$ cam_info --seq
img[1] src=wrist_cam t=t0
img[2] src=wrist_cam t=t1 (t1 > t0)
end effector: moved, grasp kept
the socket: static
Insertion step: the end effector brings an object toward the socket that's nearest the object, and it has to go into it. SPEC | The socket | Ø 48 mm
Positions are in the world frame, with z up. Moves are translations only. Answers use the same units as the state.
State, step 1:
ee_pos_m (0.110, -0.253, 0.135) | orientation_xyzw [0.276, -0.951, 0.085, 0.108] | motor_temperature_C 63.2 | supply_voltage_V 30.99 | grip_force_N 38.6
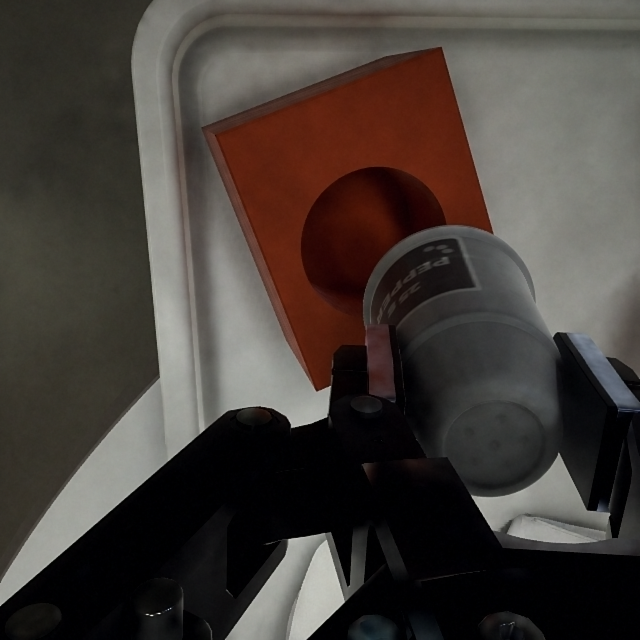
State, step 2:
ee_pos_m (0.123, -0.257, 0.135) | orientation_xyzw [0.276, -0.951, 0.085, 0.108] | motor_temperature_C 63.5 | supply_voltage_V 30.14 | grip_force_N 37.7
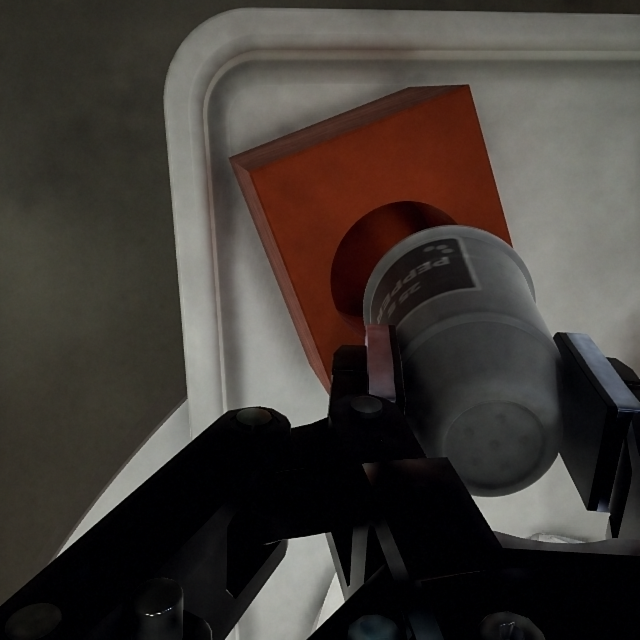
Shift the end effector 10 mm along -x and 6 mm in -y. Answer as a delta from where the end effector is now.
(-0.010, -0.006, 0.000)
